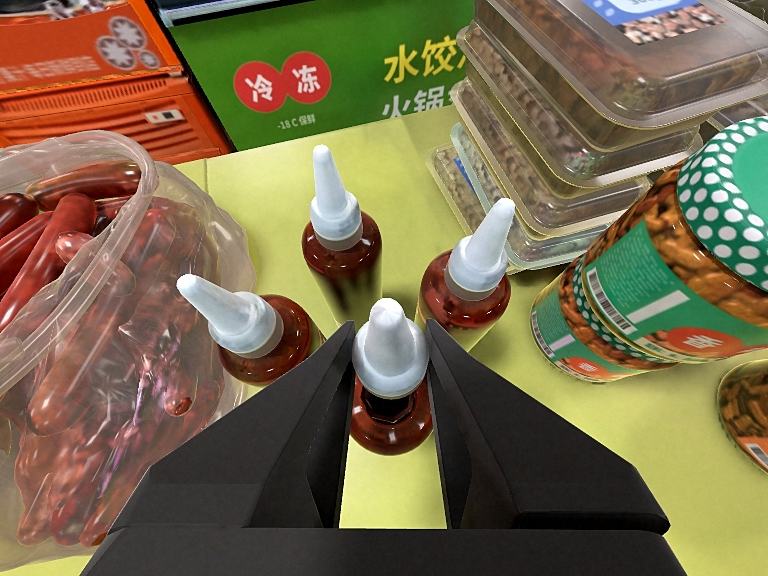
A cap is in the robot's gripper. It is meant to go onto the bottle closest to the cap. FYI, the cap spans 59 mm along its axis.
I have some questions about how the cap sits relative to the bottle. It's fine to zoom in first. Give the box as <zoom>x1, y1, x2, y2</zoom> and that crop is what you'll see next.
<zoom>290, 280, 480, 470</zoom>
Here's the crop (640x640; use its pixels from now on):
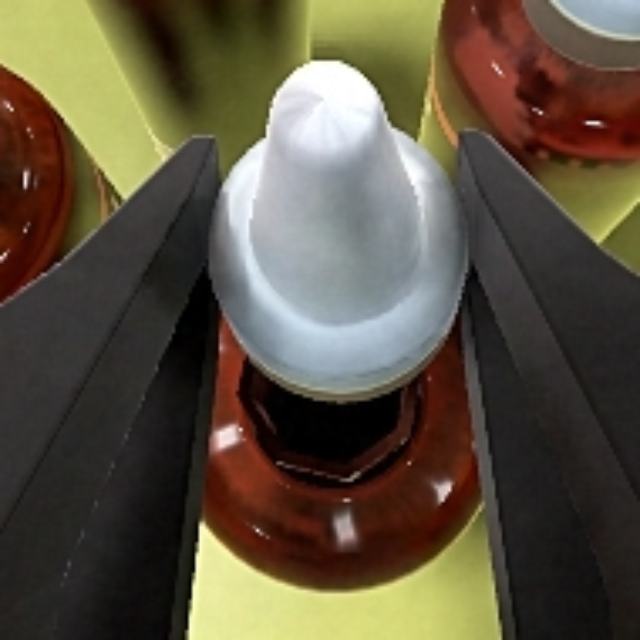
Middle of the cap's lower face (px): [340, 279]
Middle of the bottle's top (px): [330, 376]
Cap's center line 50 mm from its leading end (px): [332, 144]
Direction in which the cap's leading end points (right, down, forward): [0.03, 0.42, 0.91]

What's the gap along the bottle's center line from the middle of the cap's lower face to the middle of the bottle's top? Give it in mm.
Hard to tell when looking along the axis: probably 0 to 10 mm. A look from the side would help.
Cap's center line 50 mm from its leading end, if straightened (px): [330, 147]
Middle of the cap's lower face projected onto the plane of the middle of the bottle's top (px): [341, 287]

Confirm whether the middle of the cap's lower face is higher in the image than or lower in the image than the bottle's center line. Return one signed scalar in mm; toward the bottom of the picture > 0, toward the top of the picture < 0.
-10.4

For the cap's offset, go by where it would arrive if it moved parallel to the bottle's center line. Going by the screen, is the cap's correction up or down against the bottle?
The correction is down on the screen.

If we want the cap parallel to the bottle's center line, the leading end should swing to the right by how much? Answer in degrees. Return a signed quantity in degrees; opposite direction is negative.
0.1

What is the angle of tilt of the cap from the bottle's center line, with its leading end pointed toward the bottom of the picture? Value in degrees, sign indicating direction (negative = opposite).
0.3
